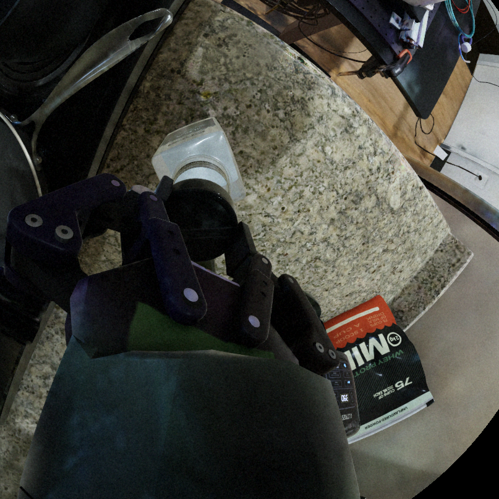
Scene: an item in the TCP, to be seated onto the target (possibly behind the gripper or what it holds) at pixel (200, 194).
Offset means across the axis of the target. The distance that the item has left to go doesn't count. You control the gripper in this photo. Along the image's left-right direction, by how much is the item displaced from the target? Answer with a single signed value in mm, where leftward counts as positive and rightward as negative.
+3 mm
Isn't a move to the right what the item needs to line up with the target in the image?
Yes
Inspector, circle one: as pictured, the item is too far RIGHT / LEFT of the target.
Left
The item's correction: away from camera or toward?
Toward the camera.
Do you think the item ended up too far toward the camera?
No
